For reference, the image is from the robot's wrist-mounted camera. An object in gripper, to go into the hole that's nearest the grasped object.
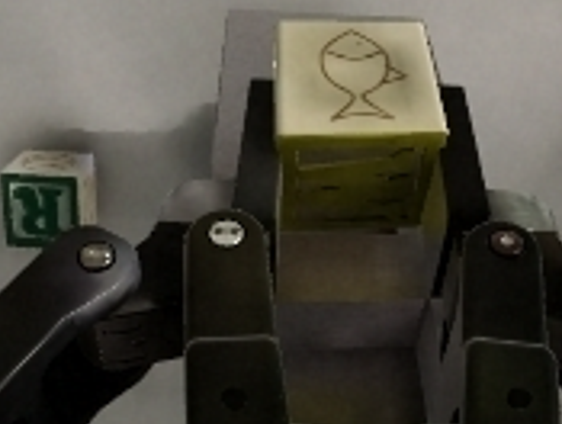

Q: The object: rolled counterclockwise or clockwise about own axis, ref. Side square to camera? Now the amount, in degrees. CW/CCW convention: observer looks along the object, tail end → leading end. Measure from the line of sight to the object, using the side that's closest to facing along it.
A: 10 degrees counterclockwise
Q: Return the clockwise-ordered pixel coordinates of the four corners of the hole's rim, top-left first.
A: (272, 133), (400, 137), (418, 235), (271, 233)
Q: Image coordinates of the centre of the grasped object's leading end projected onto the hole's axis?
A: (346, 144)
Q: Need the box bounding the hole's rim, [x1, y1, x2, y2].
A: [271, 133, 418, 235]
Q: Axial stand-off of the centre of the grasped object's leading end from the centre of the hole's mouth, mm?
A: 11.8 mm
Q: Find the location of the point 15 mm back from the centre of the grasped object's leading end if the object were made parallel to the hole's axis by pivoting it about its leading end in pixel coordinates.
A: (352, 118)
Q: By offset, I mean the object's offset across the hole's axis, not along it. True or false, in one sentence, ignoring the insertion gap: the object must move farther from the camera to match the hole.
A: True, it must move farther from the camera.
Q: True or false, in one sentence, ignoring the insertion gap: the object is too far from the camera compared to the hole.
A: False, it is not too far from the camera.
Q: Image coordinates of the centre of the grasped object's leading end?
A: (344, 172)
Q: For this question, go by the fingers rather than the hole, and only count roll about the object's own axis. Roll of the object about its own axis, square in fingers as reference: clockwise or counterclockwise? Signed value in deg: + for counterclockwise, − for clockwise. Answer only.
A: +4
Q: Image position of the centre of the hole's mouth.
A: (341, 182)
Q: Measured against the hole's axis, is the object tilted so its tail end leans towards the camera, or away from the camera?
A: Towards
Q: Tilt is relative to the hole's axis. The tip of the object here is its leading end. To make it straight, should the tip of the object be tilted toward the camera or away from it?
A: The tip should be tilted 8° toward the camera.
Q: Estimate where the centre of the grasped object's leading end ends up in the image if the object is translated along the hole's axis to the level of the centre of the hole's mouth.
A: (339, 210)
